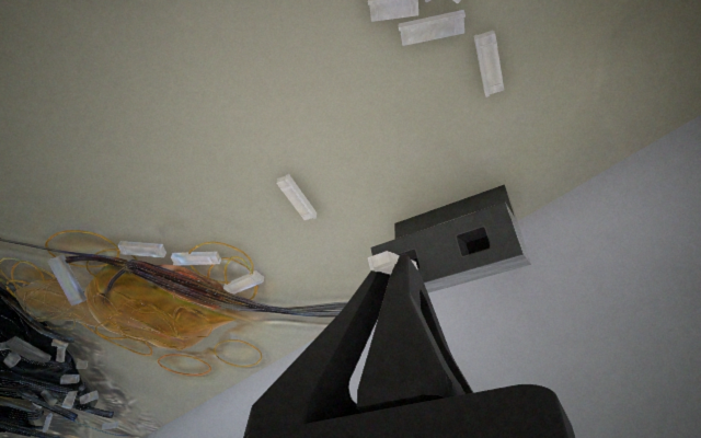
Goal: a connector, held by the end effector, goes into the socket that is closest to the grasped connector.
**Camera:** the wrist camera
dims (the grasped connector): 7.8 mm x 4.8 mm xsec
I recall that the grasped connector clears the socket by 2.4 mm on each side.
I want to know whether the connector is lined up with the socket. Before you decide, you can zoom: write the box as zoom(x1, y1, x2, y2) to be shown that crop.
zoom(360, 200, 480, 320)
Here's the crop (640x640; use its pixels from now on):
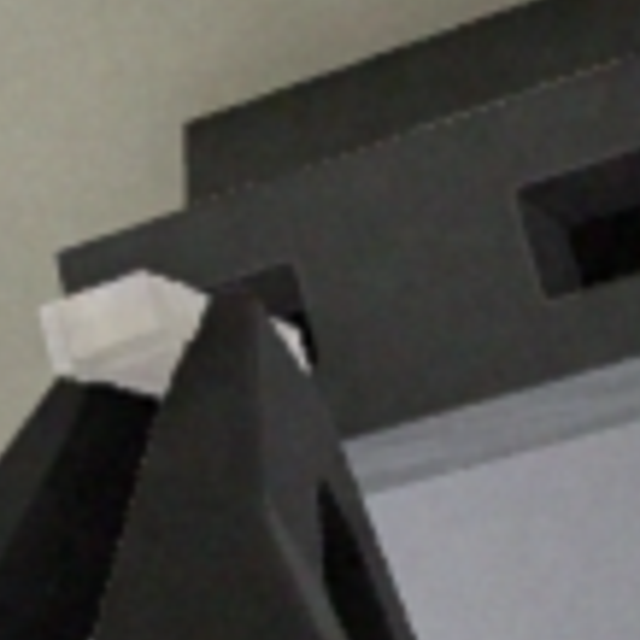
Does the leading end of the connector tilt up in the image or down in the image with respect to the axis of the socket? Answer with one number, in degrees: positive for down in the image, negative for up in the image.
0
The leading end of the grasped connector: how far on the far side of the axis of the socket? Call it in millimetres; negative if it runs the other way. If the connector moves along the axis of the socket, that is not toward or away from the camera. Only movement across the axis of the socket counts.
-9.2
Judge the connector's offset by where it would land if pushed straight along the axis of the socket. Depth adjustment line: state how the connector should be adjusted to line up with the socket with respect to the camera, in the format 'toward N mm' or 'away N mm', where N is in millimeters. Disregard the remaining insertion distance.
away 9.2 mm
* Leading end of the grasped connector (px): (260, 372)
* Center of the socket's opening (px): (238, 335)
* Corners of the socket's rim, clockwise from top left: (158, 303), (292, 259), (321, 368), (184, 410)
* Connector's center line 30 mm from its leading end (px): (104, 324)
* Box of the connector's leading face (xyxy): [210, 329, 311, 417]
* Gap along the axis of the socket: 16.4 mm
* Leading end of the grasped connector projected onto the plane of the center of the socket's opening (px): (328, 395)
